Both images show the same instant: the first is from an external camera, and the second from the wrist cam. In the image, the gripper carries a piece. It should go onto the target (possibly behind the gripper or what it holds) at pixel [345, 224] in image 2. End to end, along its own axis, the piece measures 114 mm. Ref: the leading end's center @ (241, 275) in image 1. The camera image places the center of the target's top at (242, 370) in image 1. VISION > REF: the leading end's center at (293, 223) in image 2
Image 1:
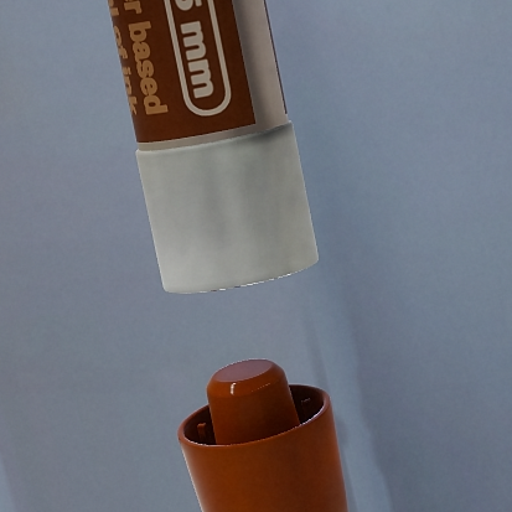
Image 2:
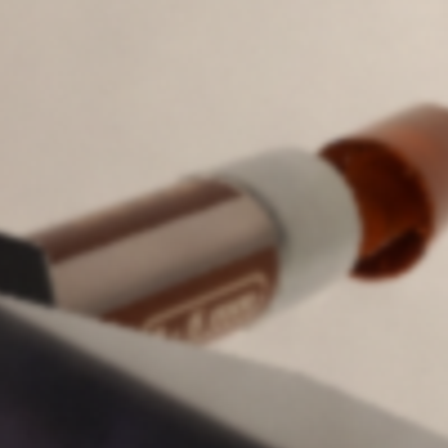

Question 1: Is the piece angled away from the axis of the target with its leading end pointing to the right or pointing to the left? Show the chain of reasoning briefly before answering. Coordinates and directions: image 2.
Leading end at (293, 223)
30 mm back along its center line: (138, 284)
If it were straight, that would be at (171, 311)
The difference has a component of 34.1 px to the left
At about 8.88 px/mm, that's 34.1 / 8.88 = 3.8 mm
Its tail end leans asin(3.8 / 30) = 7° that way, so its leading end points to the right
Final answer: Right
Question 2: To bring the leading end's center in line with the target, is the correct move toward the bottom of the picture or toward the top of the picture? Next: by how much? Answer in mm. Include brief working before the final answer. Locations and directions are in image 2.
Leading end at (293, 223), target at (345, 224)
Gap along the axis ≈ 10.2 mm
Pushed straight on, it lands at (329, 197)
Its miss has a component of 24.2 px toward the top of the picture
Scale that way ≈ 8.09 px/mm
Offset = 24.2 / 8.09 = 3.0 mm
Final answer: 3.0 mm down
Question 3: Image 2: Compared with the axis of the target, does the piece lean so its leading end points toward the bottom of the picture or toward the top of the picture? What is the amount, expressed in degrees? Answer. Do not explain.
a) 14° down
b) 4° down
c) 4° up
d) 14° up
b
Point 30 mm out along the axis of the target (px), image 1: (181, 118)
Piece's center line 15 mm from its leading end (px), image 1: (215, 145)
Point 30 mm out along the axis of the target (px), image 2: (234, 309)
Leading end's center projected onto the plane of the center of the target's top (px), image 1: (261, 357)
